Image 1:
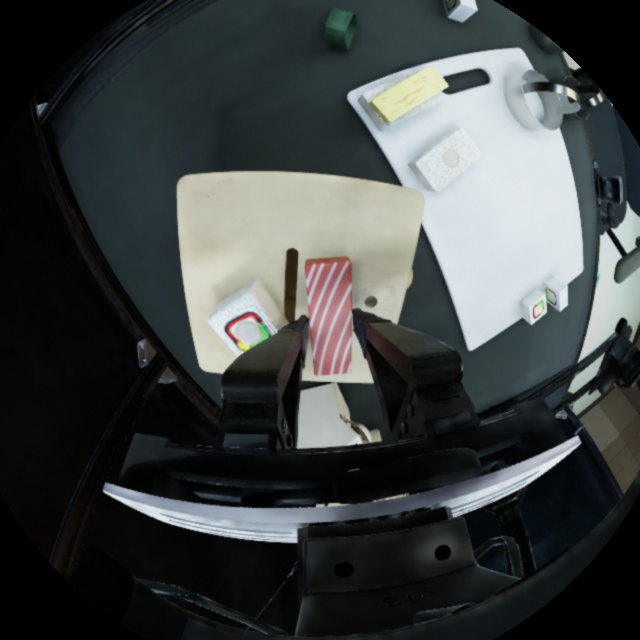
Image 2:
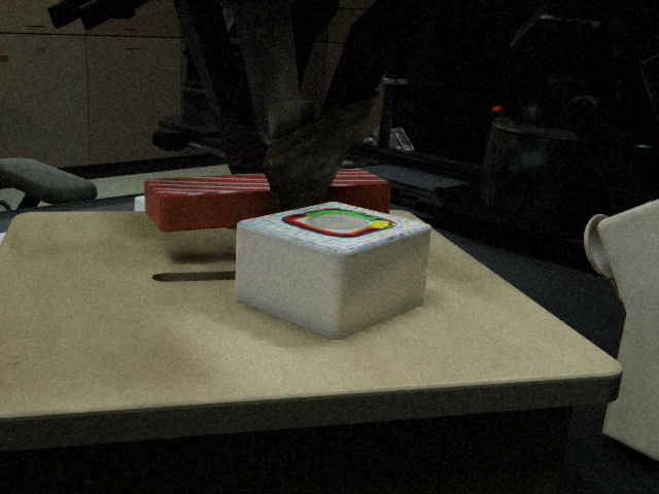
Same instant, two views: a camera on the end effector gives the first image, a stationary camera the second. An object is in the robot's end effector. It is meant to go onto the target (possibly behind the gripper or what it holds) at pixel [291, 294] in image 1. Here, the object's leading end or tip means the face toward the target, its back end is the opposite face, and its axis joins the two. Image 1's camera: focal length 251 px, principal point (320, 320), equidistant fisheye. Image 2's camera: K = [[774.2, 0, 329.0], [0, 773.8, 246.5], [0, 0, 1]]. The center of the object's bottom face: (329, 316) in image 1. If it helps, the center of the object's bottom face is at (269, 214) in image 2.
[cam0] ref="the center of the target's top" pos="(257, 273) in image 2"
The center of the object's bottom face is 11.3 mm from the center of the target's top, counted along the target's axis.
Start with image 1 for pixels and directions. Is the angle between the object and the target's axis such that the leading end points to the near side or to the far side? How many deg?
far side, 1°

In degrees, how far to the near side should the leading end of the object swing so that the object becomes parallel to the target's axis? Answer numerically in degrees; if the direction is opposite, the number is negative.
1

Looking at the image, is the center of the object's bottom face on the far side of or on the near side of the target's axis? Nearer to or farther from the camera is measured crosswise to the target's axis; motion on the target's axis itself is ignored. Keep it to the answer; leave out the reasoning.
far side

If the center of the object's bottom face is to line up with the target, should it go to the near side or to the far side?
near side

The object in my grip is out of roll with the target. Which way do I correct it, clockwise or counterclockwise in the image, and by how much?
Clockwise, by 9°.

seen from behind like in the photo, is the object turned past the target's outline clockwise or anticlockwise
anticlockwise

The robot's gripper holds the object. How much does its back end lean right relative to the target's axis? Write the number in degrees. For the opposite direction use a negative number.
0
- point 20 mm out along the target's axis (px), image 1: (288, 309)
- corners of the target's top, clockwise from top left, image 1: (175, 175), (428, 191), (379, 384), (200, 371)
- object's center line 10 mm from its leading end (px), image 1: (330, 325)
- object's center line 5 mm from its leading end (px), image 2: (269, 199)
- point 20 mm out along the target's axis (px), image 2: (259, 207)
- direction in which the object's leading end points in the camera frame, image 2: [-0.03, 0.96, 0.29]
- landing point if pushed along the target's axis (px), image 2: (268, 248)
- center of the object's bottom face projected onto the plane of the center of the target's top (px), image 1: (328, 308)
